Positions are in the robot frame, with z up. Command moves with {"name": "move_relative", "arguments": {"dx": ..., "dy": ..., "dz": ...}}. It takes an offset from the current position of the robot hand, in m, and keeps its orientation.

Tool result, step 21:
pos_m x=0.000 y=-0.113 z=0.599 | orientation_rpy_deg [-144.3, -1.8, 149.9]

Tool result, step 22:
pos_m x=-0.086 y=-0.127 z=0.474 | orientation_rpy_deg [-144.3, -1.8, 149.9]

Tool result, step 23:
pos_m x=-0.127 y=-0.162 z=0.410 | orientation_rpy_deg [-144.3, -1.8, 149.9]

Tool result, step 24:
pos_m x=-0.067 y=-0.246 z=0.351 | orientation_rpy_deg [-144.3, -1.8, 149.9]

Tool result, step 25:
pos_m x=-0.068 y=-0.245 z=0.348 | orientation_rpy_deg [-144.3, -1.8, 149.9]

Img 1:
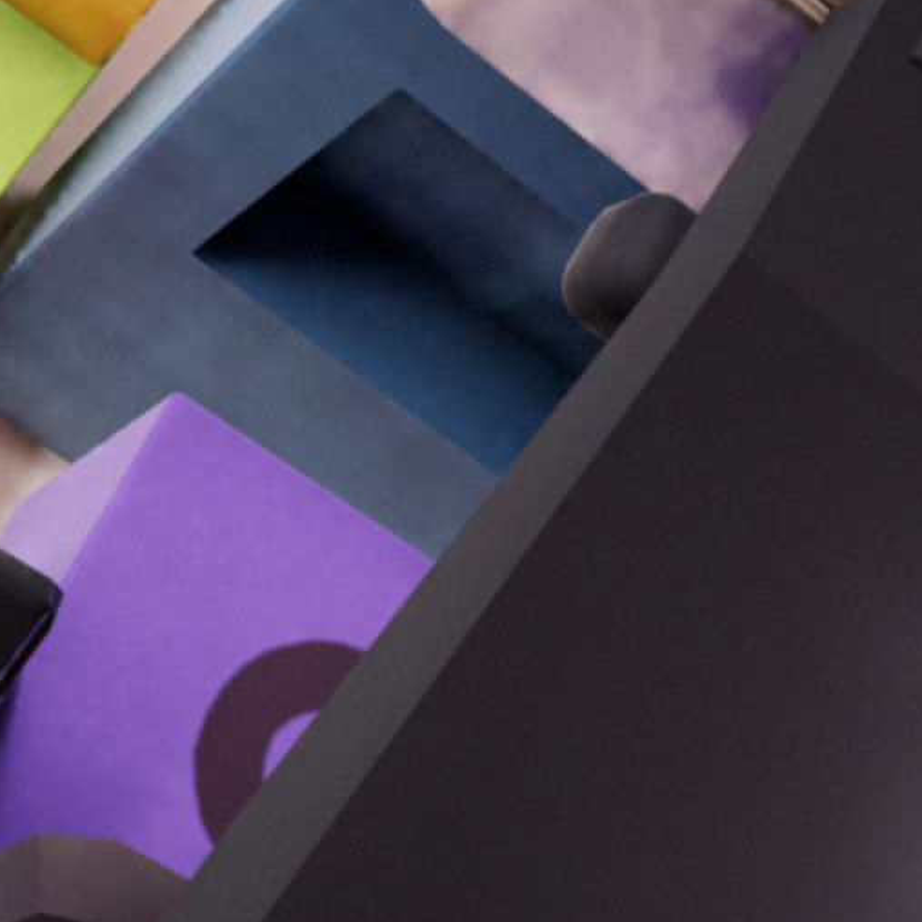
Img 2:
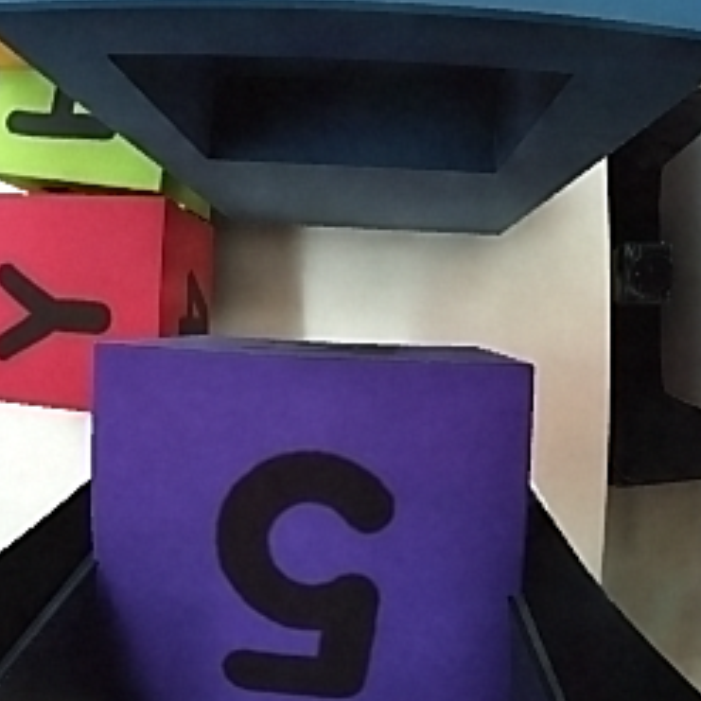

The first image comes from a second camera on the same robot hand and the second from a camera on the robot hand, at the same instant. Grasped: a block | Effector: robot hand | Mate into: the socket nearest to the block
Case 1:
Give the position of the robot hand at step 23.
x=-0.127 y=-0.162 z=0.410
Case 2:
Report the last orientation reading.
[-144.3, -1.8, 149.9]
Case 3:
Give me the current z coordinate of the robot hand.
0.348 m
